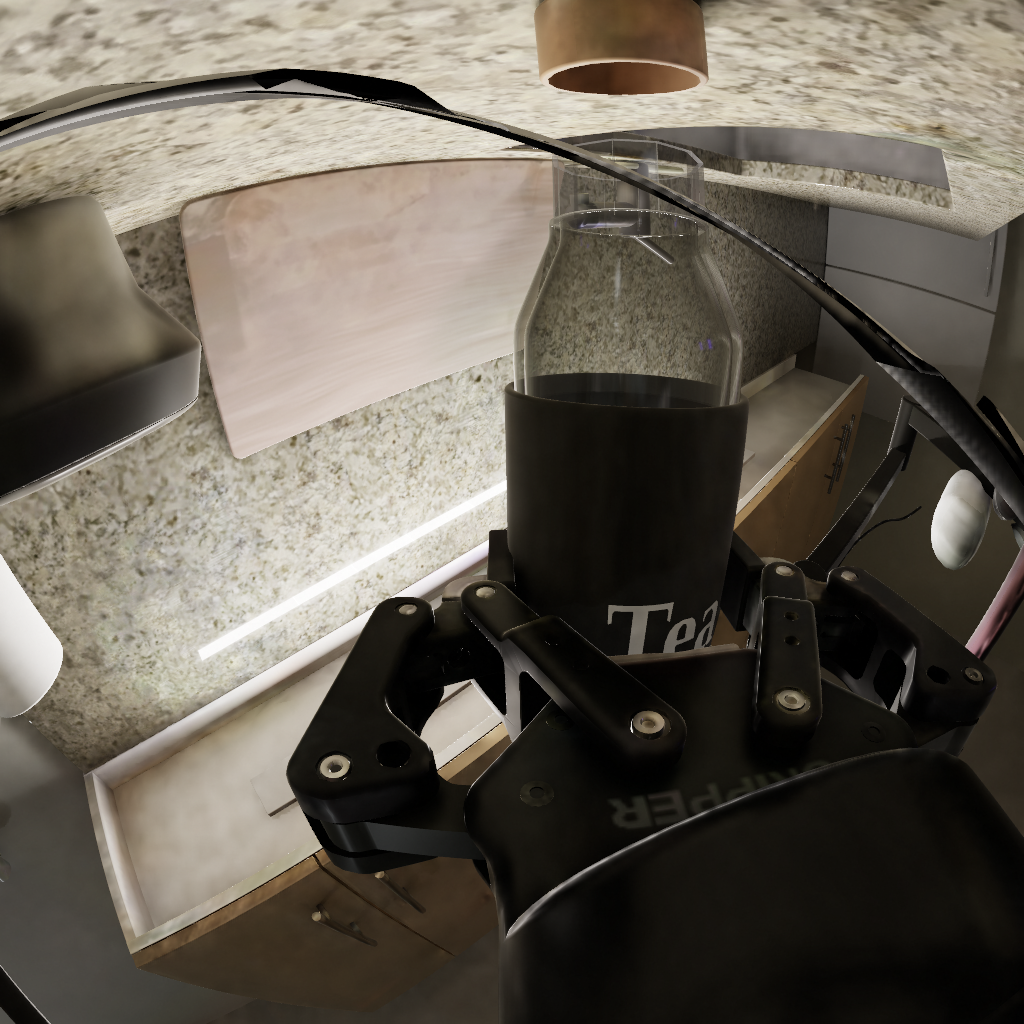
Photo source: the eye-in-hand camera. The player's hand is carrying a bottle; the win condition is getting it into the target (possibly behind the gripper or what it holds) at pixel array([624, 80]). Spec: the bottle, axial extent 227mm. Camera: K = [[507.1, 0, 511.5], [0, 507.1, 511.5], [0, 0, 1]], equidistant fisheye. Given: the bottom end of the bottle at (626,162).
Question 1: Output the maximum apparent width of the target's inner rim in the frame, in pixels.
151 px

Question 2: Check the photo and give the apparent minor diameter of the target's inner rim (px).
33 px

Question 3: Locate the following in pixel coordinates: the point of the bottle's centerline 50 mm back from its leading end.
(628,340)

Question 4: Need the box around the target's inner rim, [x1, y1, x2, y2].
[548, 61, 700, 94]

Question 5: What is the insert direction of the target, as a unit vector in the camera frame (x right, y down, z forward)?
[-0.08, -0.82, -0.57]

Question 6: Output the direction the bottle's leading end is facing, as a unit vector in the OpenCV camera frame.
[-0.02, -0.93, -0.38]

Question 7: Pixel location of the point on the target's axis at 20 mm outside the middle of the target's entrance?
(628,144)

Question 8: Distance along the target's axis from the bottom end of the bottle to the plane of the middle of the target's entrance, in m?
0.0261 m

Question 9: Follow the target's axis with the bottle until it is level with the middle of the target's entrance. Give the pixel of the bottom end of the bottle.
(621,74)

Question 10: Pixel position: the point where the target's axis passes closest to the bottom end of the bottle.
(629,164)

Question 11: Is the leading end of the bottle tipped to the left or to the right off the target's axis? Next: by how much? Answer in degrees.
Right, 1°

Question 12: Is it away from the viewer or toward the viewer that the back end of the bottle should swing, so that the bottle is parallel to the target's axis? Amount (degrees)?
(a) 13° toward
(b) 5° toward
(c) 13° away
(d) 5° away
c

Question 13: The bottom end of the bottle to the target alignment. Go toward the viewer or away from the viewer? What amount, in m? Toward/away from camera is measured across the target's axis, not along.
Away, 0.0075 m

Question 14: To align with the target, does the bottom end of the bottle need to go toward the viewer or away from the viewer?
Away

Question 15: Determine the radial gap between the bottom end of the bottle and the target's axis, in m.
0.0075 m
